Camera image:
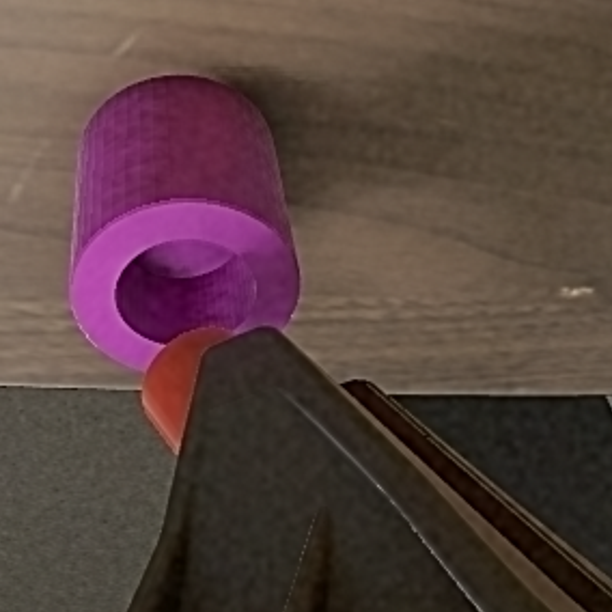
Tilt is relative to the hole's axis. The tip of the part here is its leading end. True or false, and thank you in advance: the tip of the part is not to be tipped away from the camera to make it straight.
True
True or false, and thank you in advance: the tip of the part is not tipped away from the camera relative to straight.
False
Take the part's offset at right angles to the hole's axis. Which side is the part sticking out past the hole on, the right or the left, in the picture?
right
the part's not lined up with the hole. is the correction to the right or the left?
to the left
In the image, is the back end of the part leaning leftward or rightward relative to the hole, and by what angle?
Rightward, 21°
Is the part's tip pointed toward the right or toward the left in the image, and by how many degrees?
Toward the left, 21°
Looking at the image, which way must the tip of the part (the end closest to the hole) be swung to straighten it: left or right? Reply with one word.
right
